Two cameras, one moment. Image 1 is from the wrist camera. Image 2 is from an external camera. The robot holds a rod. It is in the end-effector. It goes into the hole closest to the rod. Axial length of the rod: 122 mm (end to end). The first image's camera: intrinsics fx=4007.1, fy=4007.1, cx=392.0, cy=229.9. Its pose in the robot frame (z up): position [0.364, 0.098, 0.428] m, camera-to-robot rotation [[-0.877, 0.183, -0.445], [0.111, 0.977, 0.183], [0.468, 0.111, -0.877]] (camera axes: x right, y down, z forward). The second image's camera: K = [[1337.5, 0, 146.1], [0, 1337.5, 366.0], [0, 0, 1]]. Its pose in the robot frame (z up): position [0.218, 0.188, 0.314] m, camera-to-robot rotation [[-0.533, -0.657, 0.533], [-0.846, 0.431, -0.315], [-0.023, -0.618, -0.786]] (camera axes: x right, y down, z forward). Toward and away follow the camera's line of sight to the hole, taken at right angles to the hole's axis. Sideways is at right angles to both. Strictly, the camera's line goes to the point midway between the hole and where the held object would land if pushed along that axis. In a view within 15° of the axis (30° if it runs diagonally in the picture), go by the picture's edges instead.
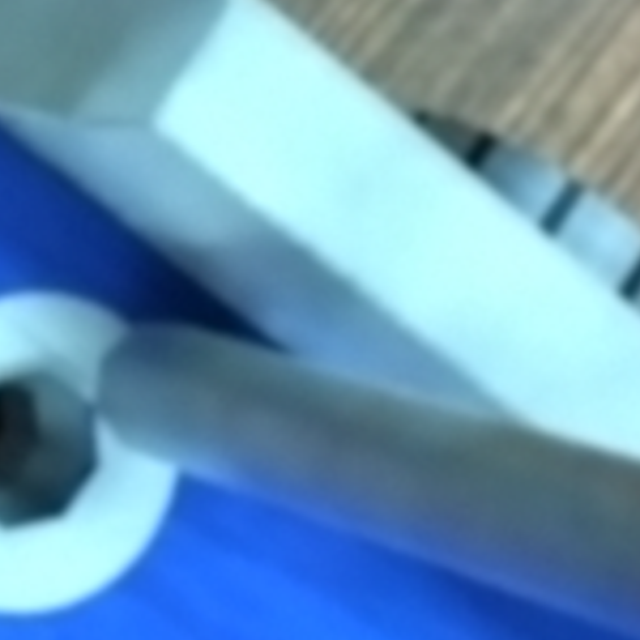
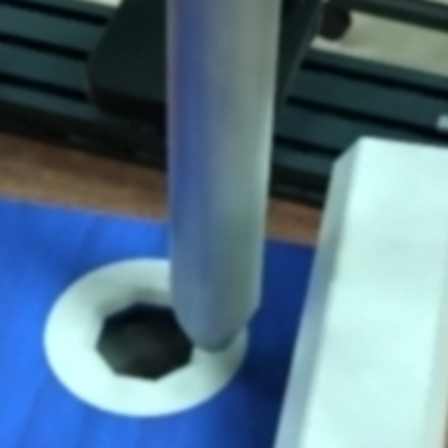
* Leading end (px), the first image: (121, 376)
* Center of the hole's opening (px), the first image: (32, 452)
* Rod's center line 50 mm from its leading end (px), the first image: (541, 513)
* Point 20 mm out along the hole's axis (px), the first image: (182, 513)
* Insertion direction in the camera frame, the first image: [-0.47, -0.11, 0.88]
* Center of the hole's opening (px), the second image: (146, 333)
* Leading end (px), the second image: (212, 341)
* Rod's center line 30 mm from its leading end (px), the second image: (221, 56)
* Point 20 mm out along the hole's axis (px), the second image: (140, 169)
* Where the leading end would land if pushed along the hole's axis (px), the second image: (212, 354)
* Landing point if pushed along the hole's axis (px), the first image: (108, 371)
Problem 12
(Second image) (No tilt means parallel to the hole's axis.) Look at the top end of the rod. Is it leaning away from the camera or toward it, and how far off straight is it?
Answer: Away from the camera, 2.2 degrees
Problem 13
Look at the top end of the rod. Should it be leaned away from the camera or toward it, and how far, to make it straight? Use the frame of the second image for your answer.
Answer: Toward the camera, 2.2 degrees
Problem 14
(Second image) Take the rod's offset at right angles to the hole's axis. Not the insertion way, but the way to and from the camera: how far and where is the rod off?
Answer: 2.4 mm too close to the camera
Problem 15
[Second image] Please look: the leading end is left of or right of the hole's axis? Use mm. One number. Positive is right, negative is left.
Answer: 5.8
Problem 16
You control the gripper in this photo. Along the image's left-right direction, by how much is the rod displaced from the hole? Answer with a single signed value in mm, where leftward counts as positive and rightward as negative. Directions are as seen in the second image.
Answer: -5.8 mm
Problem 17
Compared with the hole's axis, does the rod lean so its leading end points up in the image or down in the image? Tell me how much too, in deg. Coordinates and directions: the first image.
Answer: Down, 0.4°
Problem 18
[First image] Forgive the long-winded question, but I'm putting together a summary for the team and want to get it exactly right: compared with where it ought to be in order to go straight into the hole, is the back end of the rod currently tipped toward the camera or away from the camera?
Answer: Toward
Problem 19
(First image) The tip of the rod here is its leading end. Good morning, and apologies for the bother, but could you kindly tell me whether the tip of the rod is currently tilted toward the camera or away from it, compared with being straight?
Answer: Away
